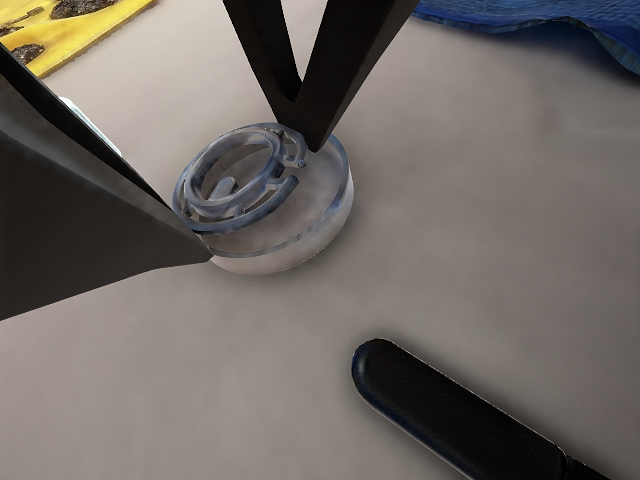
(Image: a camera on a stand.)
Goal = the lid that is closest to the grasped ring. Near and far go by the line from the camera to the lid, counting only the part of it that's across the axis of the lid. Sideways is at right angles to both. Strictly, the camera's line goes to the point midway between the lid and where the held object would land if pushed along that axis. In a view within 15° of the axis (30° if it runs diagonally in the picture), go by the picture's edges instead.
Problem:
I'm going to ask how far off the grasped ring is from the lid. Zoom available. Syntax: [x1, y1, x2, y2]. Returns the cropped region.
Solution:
[130, 50, 420, 340]
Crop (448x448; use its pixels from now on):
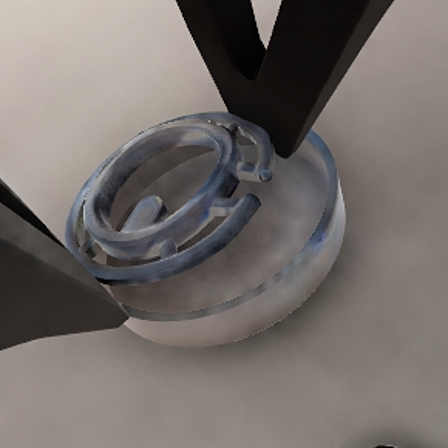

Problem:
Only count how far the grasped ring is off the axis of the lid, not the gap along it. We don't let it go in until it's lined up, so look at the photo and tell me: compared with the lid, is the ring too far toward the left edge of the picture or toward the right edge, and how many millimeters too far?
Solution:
Toward the left edge, 3.4 mm

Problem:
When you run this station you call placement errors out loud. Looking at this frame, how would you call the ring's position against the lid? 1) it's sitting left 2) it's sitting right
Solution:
1

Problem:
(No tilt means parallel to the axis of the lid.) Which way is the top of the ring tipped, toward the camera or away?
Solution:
away

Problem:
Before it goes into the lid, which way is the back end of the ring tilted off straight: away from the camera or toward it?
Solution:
The back end is tilted 6.1° away from the camera.

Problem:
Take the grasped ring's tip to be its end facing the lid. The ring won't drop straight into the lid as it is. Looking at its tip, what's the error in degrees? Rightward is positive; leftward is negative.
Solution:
+2.4°

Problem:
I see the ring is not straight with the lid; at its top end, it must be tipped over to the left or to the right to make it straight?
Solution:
It must be tipped to the right.

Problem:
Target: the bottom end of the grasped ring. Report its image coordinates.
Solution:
[173, 193]

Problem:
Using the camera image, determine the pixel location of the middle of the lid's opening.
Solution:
[202, 203]

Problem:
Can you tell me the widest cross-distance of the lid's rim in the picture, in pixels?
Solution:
259

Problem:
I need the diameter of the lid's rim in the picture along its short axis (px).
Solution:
174

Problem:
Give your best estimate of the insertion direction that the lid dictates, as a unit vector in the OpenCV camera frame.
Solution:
[0.25, 0.55, 0.80]

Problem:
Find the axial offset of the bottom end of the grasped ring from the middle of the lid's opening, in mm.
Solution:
3.8

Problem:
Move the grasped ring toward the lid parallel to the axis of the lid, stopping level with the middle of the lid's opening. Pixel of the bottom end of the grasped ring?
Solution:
[182, 208]

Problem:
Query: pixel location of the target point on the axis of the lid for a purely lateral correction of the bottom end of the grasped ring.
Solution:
[193, 187]
